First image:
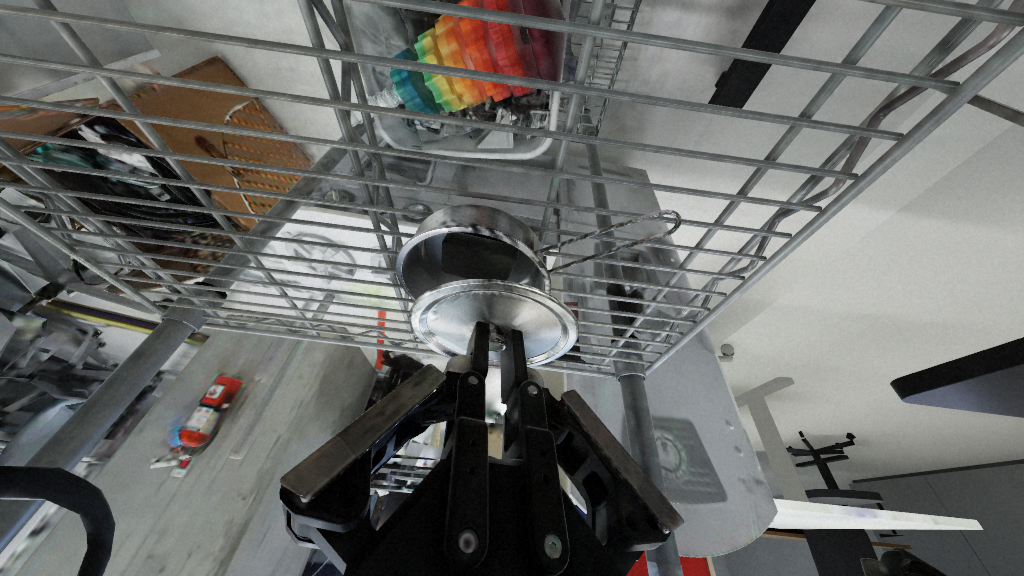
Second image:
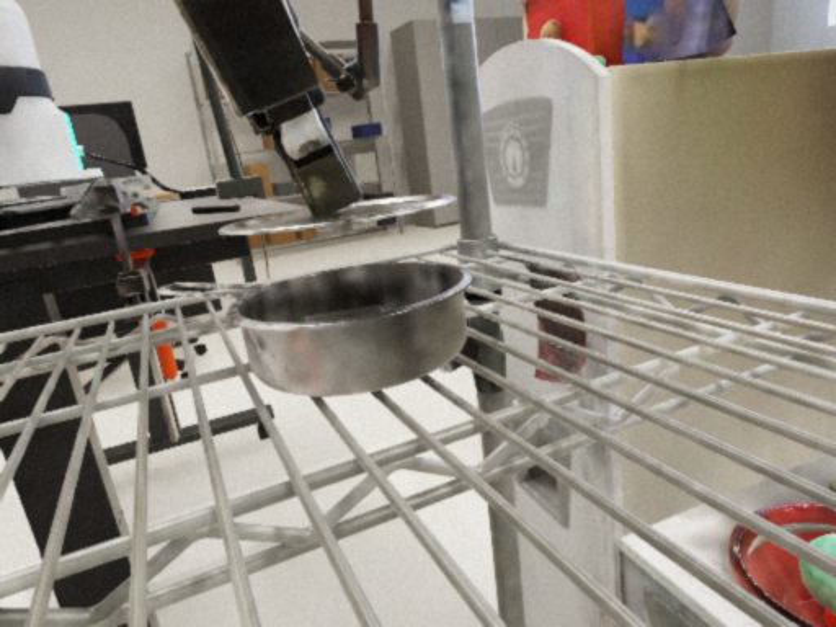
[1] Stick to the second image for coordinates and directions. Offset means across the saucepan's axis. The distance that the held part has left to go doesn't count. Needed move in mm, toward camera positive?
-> 17.7 mm
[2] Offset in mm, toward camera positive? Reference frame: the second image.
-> -17.7 mm
